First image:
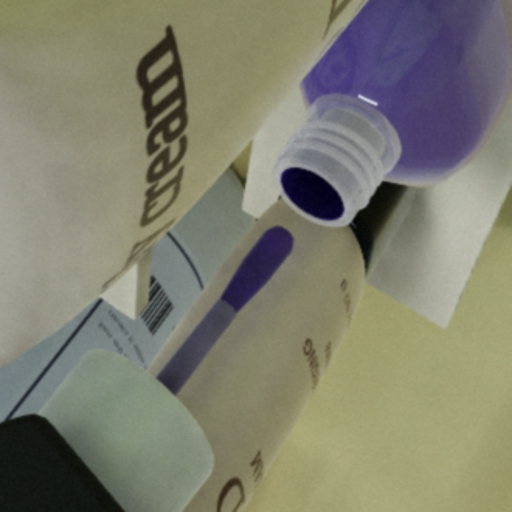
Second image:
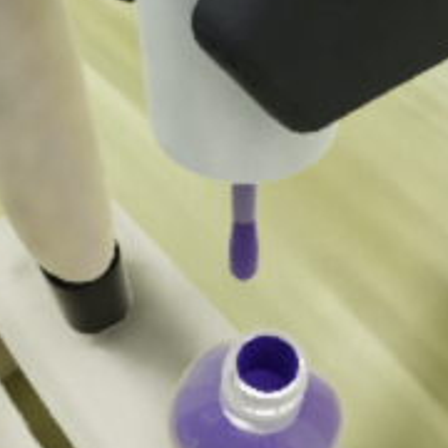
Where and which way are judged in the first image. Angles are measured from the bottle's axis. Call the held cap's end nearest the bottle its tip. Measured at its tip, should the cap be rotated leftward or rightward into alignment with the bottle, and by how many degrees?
Leftward, 3°
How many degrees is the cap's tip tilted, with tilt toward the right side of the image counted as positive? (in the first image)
3°
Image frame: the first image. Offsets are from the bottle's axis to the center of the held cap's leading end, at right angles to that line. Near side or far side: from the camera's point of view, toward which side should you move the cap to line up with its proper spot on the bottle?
Far side
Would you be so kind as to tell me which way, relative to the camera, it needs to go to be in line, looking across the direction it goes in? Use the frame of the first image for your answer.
Away from the camera
